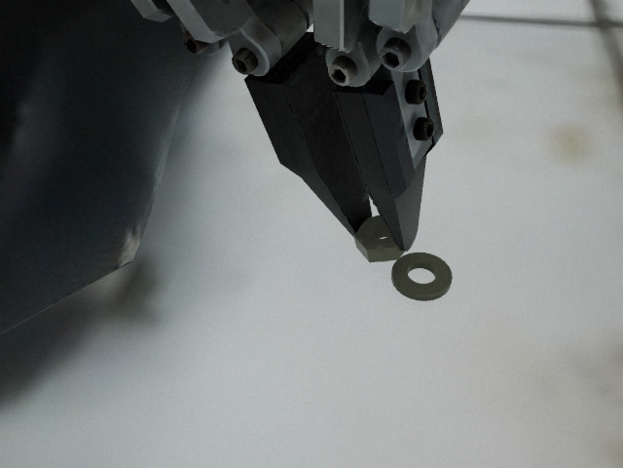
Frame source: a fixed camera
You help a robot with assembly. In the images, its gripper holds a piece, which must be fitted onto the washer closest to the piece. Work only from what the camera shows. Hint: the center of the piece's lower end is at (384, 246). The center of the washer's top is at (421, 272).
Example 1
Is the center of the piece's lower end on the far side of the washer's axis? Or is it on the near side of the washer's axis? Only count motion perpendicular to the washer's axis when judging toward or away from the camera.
far side

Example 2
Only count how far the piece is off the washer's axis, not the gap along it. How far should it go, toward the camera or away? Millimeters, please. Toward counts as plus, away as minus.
+1 mm

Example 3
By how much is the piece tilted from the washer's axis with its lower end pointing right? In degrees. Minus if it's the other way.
12.2
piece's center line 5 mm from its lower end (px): (381, 233)
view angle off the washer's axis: 43.1 degrees
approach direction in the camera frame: [0.03, 0.72, 0.69]
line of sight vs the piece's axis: 48.5 degrees
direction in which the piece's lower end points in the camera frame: [0.23, 0.75, 0.63]
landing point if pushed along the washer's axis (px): (383, 264)
